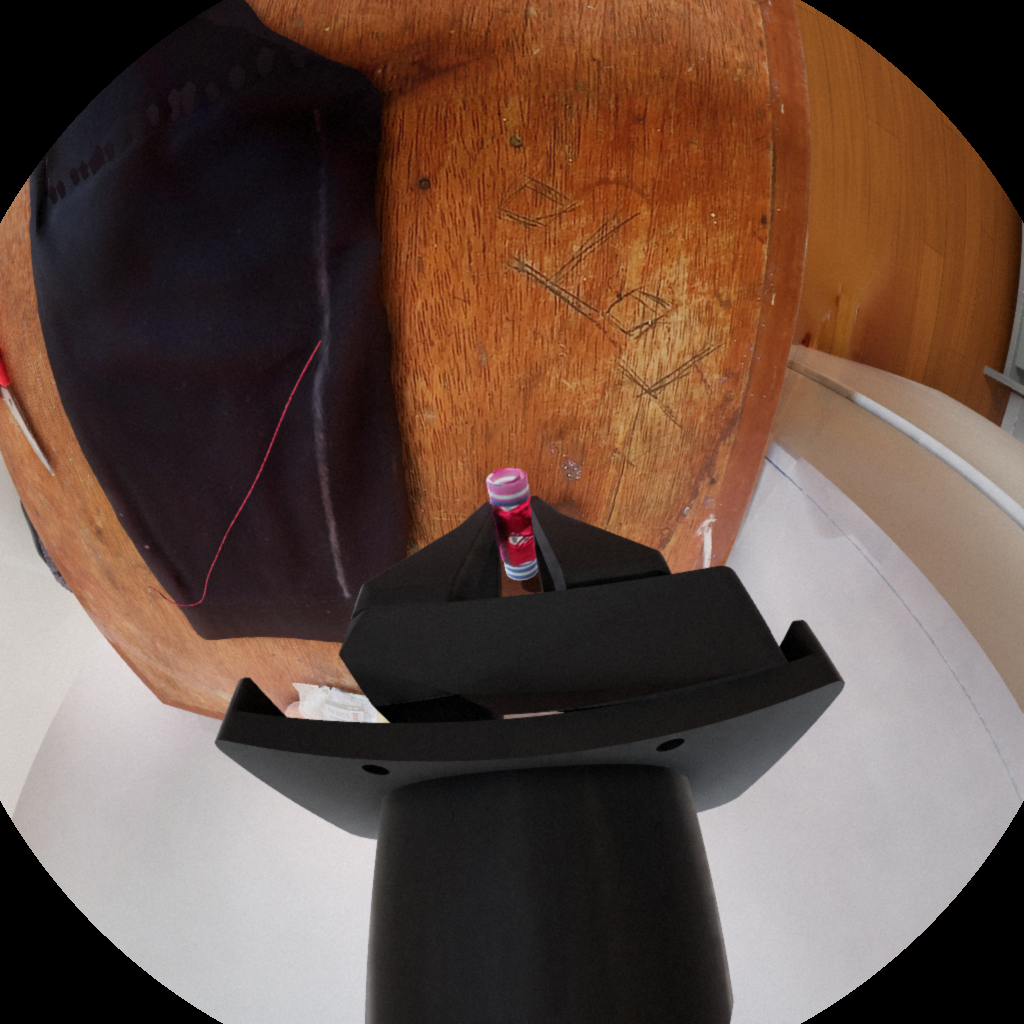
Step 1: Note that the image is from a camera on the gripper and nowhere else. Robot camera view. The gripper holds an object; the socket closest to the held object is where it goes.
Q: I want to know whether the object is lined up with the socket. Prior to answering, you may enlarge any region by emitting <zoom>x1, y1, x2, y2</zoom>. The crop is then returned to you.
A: <zoom>430, 420, 640, 630</zoom>
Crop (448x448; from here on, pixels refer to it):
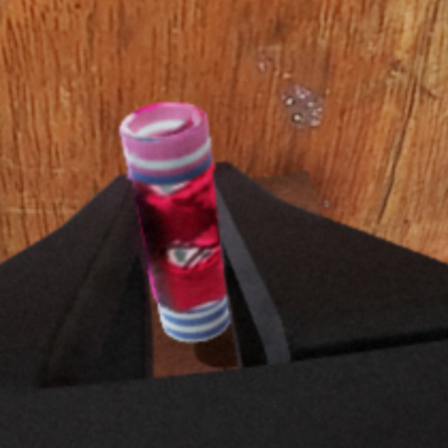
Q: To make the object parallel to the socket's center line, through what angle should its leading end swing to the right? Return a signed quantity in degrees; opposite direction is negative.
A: 0
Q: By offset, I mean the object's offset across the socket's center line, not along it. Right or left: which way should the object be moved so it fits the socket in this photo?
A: right
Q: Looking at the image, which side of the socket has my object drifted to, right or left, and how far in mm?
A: Left, 6 mm
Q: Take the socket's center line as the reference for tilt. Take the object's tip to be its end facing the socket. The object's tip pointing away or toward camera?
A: away
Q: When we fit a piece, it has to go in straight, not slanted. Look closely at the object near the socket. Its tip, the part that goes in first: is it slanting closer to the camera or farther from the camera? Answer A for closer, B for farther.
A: B
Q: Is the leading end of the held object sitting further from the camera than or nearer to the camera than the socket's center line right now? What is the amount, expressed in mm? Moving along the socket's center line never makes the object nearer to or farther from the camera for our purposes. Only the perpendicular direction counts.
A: nearer, 1 mm
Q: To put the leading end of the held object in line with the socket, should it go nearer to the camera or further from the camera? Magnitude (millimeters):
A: further, 1 mm
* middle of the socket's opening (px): (231, 345)
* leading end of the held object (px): (196, 320)
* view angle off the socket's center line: 46°
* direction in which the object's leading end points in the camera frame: [0.12, 0.70, 0.70]
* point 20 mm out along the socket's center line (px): (219, 267)
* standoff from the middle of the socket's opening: 9 mm
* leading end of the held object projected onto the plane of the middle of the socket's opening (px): (202, 352)
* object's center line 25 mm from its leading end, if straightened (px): (178, 215)
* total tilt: 11°
